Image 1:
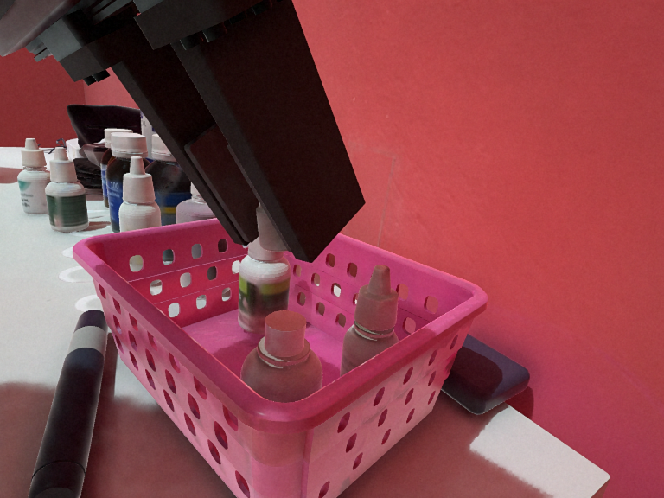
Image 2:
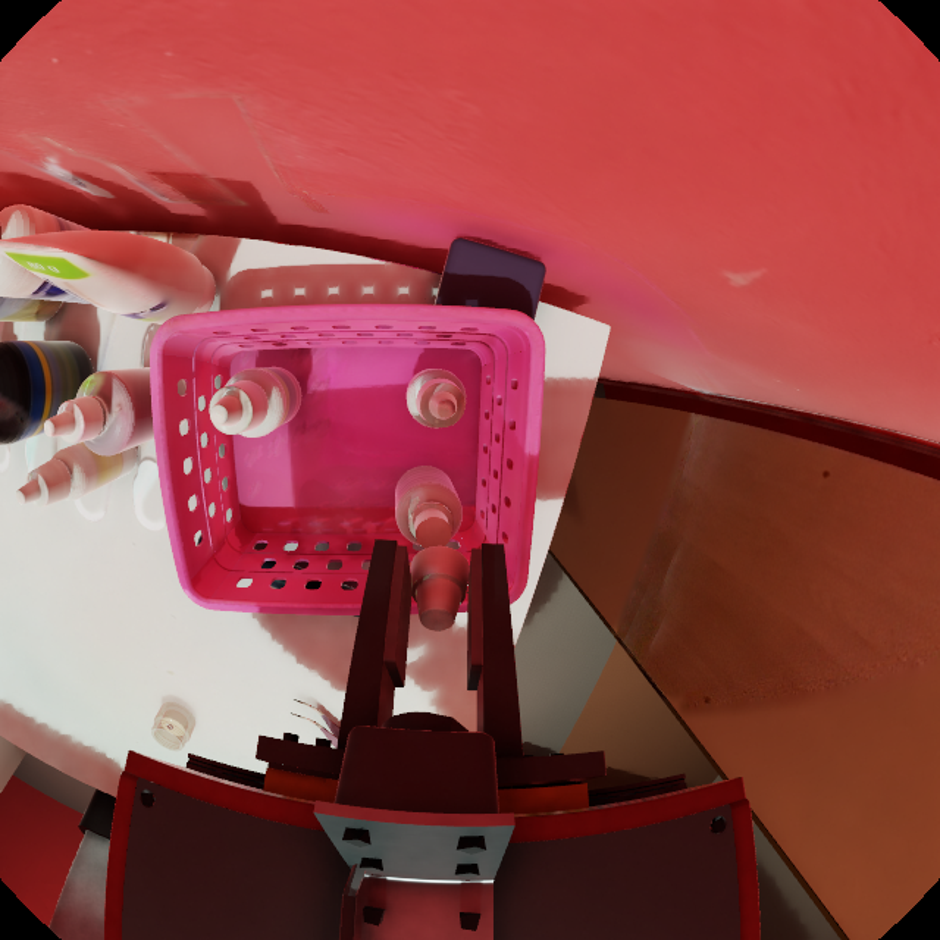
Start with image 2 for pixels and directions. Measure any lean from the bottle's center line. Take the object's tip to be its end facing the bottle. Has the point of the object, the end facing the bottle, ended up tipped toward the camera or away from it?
Toward the camera

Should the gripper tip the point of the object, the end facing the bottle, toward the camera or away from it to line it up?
Away from it

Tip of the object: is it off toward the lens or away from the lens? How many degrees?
Toward the lens, 11°

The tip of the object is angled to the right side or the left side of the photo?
It is angled to the right side.

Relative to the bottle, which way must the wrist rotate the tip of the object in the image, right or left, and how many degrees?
Left, 10 degrees
